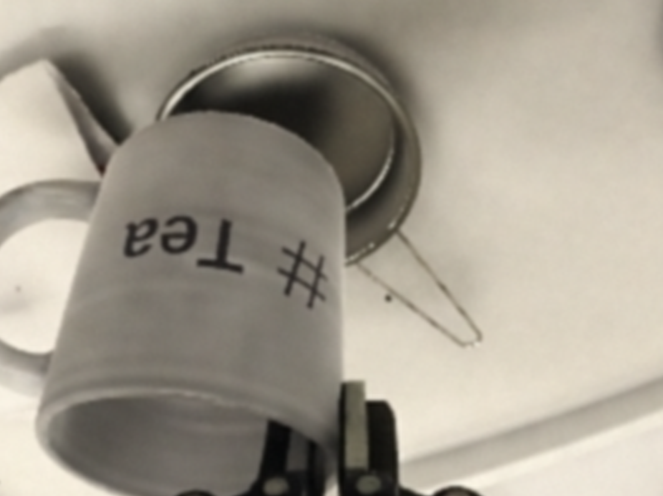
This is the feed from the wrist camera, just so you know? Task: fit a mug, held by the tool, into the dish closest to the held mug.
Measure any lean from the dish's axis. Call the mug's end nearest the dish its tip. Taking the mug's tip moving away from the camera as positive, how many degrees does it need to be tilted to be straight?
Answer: 12°
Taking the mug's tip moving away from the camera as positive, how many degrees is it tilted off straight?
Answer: -12°
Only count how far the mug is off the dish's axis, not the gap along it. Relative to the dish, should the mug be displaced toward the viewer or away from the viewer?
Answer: Toward the viewer
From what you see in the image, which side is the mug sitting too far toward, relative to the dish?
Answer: The left
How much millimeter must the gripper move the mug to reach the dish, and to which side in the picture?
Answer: 19 mm to the right
